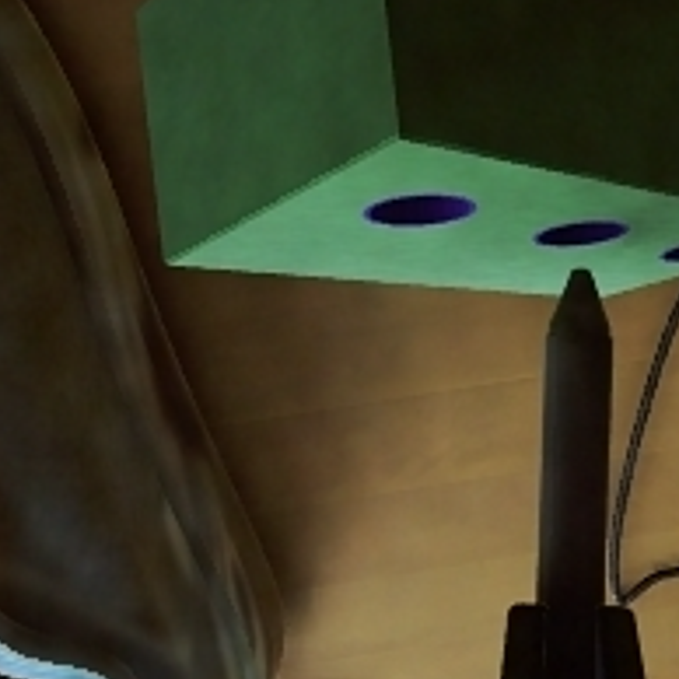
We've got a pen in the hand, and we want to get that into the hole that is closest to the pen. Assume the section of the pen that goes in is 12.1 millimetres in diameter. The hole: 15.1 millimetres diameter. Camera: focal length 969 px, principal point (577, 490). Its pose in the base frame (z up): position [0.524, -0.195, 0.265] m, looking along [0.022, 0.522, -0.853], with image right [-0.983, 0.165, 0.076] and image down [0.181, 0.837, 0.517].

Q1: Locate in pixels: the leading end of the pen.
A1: (581, 267)

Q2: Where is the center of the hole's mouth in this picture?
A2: (581, 234)

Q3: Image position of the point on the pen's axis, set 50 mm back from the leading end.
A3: (572, 552)

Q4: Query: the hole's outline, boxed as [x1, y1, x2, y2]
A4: [538, 222, 624, 245]

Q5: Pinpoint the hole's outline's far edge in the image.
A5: (582, 244)

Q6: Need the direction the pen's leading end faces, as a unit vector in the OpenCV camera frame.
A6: [0.03, -1.00, -0.01]

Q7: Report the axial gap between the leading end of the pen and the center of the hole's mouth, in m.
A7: 0.0056 m

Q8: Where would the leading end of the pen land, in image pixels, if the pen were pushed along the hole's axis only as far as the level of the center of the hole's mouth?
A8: (578, 235)

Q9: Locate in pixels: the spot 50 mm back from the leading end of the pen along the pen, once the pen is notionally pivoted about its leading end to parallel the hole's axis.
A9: (611, 551)

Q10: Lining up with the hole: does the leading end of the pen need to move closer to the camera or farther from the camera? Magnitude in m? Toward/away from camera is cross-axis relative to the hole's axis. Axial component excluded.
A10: Unclear from this view: somewhere between 0.0070 m closer and 0.0050 m farther. A closer look or another angle would help.

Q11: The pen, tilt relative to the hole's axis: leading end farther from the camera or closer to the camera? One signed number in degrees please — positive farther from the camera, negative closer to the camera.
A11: 1

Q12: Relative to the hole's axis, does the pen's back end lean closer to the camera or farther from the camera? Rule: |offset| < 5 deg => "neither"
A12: neither

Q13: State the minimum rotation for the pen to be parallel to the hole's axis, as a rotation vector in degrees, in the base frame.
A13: [-1, -4, 7]

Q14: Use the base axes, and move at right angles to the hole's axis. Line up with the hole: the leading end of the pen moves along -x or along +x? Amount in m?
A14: -x, 0.0005 m

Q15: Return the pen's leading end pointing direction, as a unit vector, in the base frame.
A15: [-0.21, -0.84, -0.50]

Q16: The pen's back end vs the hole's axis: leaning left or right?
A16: Left

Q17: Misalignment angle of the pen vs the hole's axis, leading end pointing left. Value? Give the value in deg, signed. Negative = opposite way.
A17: -8

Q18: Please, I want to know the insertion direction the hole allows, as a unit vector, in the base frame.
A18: [-0.08, -0.86, -0.51]
